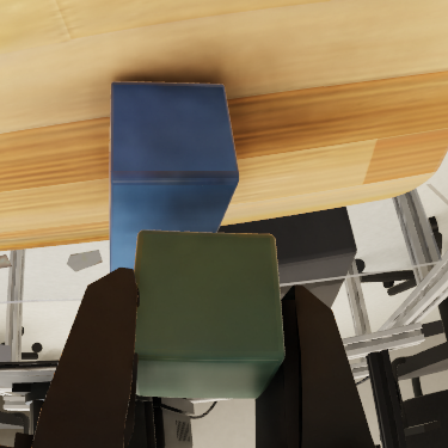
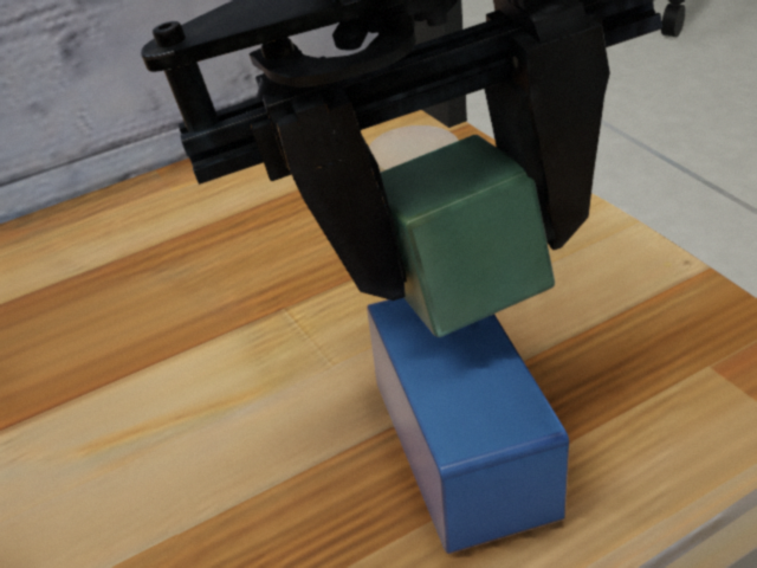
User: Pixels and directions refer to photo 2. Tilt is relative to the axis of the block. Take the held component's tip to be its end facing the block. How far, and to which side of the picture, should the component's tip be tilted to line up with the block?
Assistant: 10° to the left

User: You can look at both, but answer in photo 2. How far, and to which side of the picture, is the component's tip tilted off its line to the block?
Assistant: 10° to the right

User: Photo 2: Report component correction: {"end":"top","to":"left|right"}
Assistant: {"end":"top","to":"right"}

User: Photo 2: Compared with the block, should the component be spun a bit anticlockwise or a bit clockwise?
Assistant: clockwise

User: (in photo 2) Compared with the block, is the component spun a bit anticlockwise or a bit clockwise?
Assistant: anticlockwise

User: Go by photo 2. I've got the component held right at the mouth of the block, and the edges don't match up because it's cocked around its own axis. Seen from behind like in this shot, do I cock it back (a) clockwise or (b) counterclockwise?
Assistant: a

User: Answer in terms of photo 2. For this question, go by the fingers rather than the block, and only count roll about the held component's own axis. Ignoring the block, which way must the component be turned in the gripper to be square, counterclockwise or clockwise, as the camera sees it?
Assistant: It must be turned clockwise in the gripper.

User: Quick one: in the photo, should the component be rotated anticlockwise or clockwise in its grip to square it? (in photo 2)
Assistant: It should be rotated clockwise in its grip.

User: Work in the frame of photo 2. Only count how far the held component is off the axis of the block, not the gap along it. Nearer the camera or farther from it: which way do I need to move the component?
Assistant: Nearer the camera.

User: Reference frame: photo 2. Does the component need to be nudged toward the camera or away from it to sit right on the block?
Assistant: Toward it

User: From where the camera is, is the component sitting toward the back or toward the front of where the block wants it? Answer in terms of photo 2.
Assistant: back

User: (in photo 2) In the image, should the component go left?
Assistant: Yes

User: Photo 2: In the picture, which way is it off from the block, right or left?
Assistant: right

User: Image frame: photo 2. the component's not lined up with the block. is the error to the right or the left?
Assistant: to the right

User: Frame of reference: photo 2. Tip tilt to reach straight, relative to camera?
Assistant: 6° away from the camera.

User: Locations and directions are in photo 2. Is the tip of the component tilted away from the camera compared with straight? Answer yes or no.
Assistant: no
